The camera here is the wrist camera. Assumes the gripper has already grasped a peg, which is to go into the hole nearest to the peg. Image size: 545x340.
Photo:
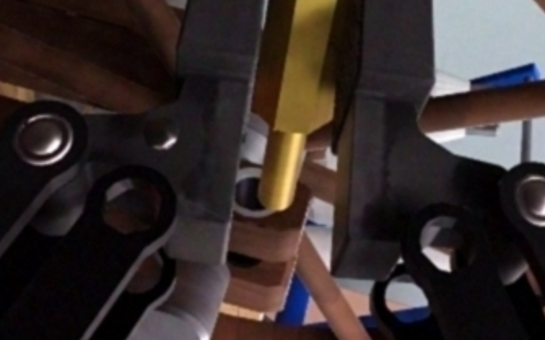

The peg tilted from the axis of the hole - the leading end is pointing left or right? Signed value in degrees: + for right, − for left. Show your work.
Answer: Leading end at (274, 199)
30 mm back along its center line: (303, 46)
If it were straight, that would be at (299, 41)
The difference has a component of 5.1 px right
At about 8.45 px/mm, that's 5.1 / 8.45 = 0.6 mm
Its rear end leans asin(0.6 / 30) = 1° that way, so its leading end points left
So: -1

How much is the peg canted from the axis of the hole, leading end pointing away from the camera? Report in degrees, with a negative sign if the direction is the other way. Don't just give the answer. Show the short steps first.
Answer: If it were straight, the peg would be seen about 38° from end-on
It's seen about 37° from end-on
Its rear end leans 38 - 37 = 1° towards the camera, so its leading end points away from the camera
So: +1

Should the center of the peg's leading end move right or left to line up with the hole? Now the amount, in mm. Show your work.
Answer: Leading end at (274, 199), hole at (254, 192)
Gap along the axis ≈ 3.2 mm
Pushed straight in, it lands at (272, 213)
Its miss has a component of 21.2 px right
Scale that way ≈ 6.94 px/mm
Offset = 21.2 / 6.94 = 3.1 mm
So: left, 3.1 mm

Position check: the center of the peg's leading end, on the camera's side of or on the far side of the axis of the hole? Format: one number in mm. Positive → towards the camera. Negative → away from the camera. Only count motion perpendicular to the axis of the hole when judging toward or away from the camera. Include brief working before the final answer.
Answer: Leading end at (274, 199), hole at (254, 192)
Gap along the axis ≈ 3.2 mm
Pushed straight in, it lands at (272, 213)
Its miss has a component of 18.4 px towards the camera
Scale that way ≈ 5.56 px/mm
Offset = 18.4 / 5.56 = 3.3 mm
So: +3.3

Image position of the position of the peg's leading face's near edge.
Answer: (272, 214)

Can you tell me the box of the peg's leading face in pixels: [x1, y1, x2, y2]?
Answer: [257, 185, 292, 214]

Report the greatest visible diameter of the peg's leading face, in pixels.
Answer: 35 px

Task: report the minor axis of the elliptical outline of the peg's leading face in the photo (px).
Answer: 29 px

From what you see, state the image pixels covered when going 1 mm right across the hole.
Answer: 6.9

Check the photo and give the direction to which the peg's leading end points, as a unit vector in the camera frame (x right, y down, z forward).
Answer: [-0.16, 0.73, 0.67]

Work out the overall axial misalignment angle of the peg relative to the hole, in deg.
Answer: 2°
